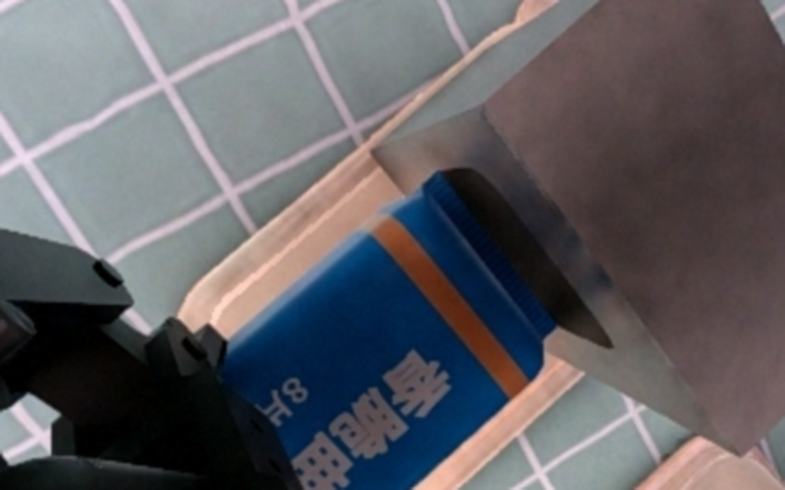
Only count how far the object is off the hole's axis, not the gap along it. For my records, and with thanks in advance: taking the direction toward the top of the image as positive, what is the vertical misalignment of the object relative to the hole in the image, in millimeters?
+4.8 mm
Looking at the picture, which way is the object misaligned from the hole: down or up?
Up
